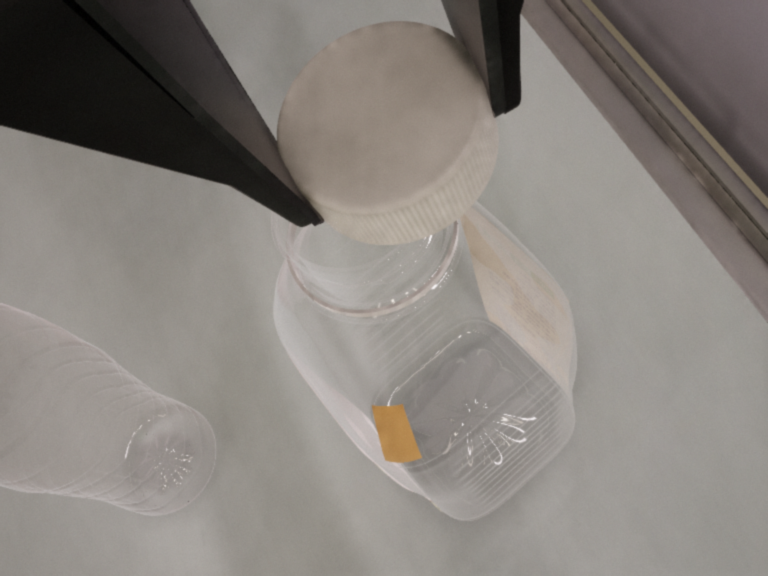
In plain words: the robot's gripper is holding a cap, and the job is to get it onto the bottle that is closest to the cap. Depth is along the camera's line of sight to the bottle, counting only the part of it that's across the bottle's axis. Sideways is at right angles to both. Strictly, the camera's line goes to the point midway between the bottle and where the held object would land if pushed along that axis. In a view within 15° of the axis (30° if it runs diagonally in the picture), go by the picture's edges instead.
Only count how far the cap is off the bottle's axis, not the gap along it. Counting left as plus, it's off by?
-13 mm
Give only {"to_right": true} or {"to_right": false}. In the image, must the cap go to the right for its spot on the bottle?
{"to_right": false}
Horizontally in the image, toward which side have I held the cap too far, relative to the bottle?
The right.
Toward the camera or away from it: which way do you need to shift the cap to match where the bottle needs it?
Toward
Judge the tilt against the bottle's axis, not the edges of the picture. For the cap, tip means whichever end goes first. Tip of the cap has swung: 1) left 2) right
2
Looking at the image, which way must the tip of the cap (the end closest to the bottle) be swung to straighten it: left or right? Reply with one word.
left
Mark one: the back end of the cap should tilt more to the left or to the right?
right
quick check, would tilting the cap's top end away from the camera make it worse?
no
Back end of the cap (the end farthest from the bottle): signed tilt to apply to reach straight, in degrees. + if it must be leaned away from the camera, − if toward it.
5°
